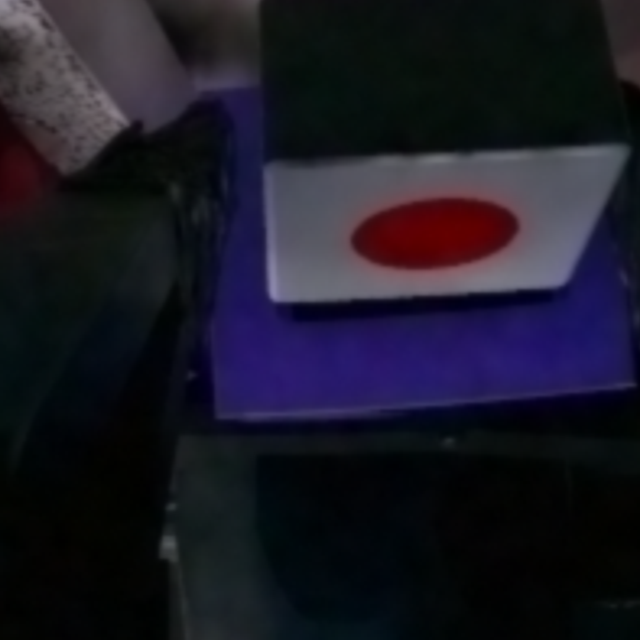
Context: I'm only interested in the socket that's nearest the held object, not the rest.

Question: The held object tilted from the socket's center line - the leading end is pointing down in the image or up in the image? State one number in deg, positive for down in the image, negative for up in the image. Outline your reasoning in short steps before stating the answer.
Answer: Leading end at (413, 225)
30 mm back along its center line: (430, 100)
If it were straight, that would be at (412, 199)
The difference has a component of 102.2 px up in the image
At about 9.46 px/mm, that's 102.2 / 9.46 = 10.8 mm
Its back end leans asin(10.8 / 30) = 21° that way, so its leading end points down in the image
So: 21
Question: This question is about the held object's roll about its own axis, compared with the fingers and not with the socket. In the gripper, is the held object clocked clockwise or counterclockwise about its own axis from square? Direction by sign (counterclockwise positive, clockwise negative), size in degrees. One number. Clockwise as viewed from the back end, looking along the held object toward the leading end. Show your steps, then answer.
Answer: Across its leading end, its midline runs from (266, 231) to (557, 216)
Square in the fingers, that would run from (266, 225) to (558, 222)
So it's rolled about 3° counterclockwise
So: 3
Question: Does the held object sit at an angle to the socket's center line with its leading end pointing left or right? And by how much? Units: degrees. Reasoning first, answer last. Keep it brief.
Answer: Leading end at (413, 225)
30 mm back along its center line: (430, 100)
If it were straight, that would be at (412, 199)
The difference has a component of 19.8 px right
At about 9.59 px/mm, that's 19.8 / 9.59 = 2.1 mm
Its back end leans asin(2.1 / 30) = 4° that way, so its leading end points left
So: left, 4°
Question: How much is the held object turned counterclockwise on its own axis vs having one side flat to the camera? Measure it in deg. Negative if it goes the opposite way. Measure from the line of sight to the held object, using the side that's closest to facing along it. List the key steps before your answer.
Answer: Across its leading end, its midline runs from (266, 231) to (557, 216)
Square to the camera, that would run from (269, 204) to (558, 243)
So it's rolled about 12° counterclockwise
So: 12
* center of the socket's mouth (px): (417, 231)
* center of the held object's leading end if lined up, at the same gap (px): (417, 227)
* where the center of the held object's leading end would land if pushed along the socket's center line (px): (414, 228)
